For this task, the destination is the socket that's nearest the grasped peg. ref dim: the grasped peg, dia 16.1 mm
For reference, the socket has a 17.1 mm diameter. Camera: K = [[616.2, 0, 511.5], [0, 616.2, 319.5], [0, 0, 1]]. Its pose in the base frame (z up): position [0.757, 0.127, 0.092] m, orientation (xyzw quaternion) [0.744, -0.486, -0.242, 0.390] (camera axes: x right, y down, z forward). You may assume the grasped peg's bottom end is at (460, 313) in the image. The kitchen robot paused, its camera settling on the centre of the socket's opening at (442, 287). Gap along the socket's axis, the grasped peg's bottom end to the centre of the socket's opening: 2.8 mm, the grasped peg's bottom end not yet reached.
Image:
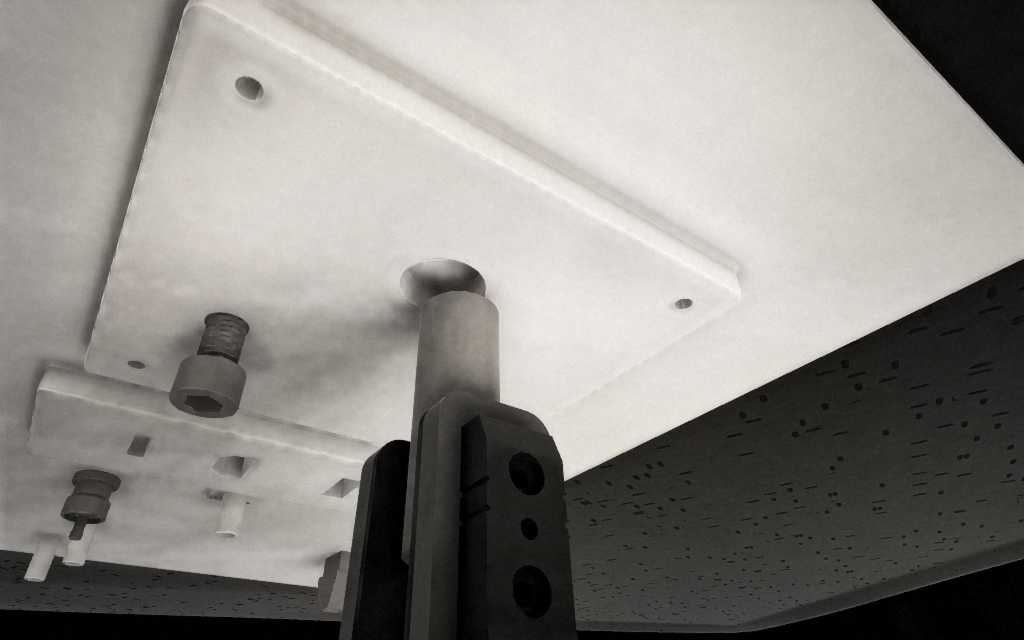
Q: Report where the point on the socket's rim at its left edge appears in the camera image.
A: (399, 285)
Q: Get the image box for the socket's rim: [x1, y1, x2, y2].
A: [399, 259, 485, 312]
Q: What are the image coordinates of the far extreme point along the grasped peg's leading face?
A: (458, 335)
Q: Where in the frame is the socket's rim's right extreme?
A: (485, 289)
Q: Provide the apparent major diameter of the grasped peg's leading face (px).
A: 78 px
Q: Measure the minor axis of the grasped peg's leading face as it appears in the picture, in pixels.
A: 46 px
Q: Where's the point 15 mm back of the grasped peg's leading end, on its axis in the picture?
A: (457, 376)
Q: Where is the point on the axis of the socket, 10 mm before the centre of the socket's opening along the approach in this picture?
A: (440, 327)
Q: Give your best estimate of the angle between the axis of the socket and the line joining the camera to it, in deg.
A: 52°
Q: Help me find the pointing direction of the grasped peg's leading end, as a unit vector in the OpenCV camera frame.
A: [-0.02, -0.81, 0.58]
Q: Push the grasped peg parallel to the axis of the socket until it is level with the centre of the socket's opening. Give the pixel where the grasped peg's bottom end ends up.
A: (460, 302)
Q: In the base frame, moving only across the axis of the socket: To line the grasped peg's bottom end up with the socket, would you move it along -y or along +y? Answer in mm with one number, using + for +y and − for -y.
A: 5
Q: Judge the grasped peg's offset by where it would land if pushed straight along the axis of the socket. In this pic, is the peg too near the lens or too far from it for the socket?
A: Too far
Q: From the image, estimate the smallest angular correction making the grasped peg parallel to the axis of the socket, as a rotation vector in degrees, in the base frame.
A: [0, 0, 0]
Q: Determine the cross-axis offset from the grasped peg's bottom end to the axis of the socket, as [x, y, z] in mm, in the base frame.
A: [3.5, 5.1, 0.0]
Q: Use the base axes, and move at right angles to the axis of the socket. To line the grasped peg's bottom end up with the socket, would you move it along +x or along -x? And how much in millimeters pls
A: +x, 3 mm
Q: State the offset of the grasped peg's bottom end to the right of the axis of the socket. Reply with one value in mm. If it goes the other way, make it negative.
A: 4
